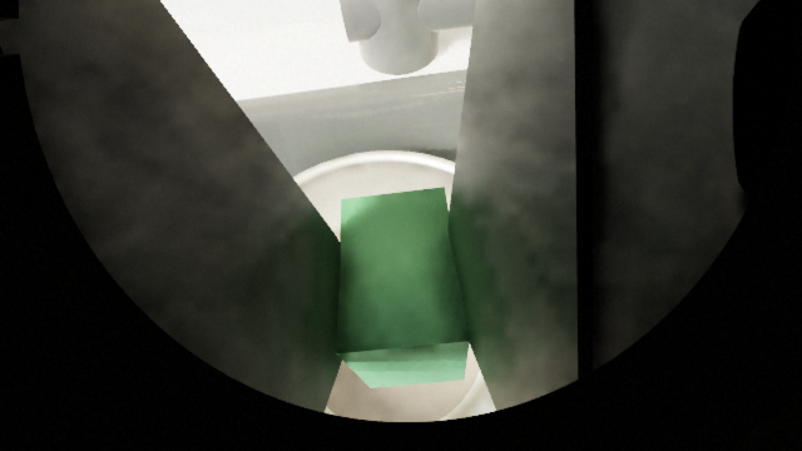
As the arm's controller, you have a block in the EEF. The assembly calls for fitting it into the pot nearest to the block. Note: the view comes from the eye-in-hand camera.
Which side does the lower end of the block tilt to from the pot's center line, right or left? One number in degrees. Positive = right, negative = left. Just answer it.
1.8

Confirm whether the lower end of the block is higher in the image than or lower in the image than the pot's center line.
Lower

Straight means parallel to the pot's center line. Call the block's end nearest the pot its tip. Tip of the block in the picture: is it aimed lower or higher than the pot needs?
lower

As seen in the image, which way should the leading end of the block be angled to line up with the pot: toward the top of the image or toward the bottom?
top
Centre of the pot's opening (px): (376, 298)
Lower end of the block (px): (411, 317)
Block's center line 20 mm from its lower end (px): (404, 290)
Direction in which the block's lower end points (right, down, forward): [0.11, 0.54, 0.83]
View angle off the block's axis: 20.0°
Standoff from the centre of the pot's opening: 6.8 mm
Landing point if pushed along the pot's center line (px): (412, 321)
